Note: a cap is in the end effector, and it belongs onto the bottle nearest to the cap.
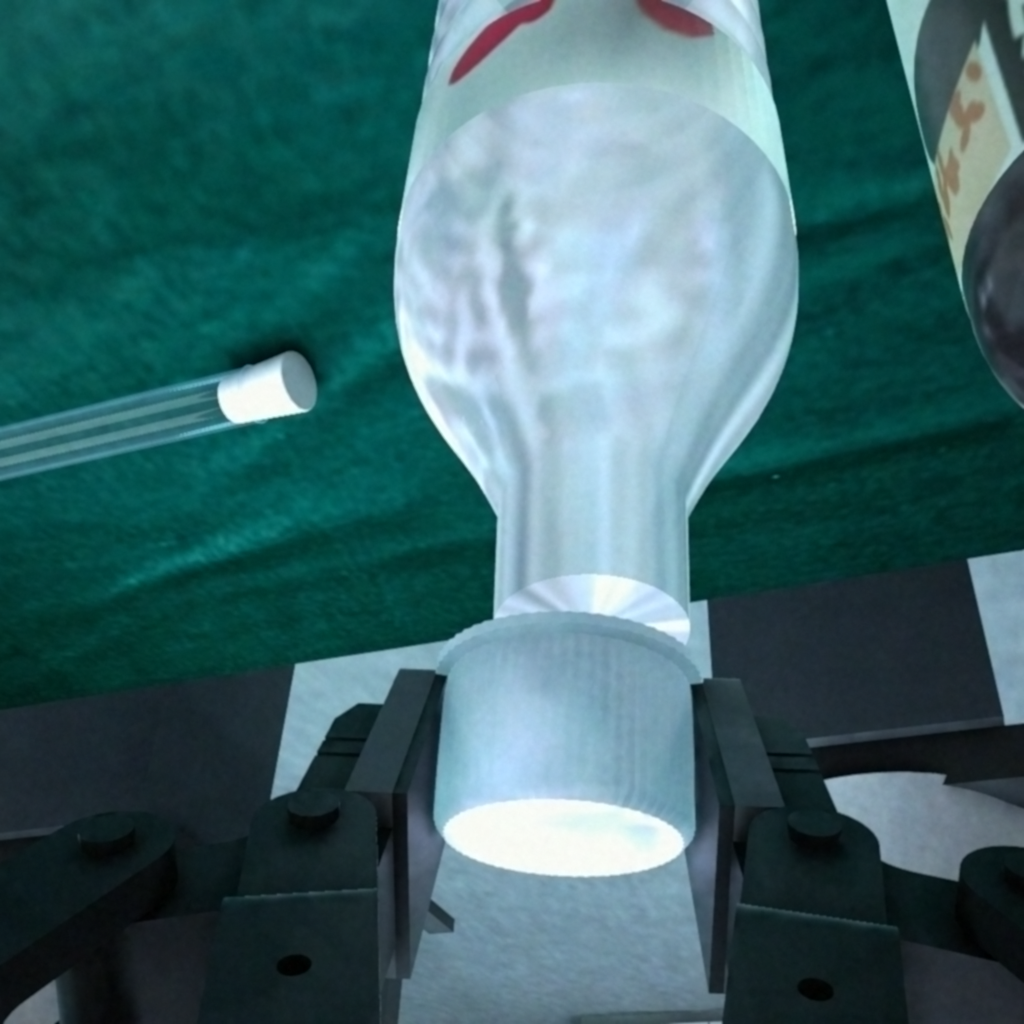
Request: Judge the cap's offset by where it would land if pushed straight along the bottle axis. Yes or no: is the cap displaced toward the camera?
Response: No
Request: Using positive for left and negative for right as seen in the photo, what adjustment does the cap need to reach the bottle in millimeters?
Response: -2.9 mm
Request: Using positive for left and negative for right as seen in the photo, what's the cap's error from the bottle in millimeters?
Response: +2.9 mm
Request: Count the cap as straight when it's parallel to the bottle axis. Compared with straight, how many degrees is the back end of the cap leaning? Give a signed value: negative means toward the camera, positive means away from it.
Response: +4°
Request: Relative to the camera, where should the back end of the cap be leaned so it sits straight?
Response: Toward the camera
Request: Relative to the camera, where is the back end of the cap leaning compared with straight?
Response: Away from the camera
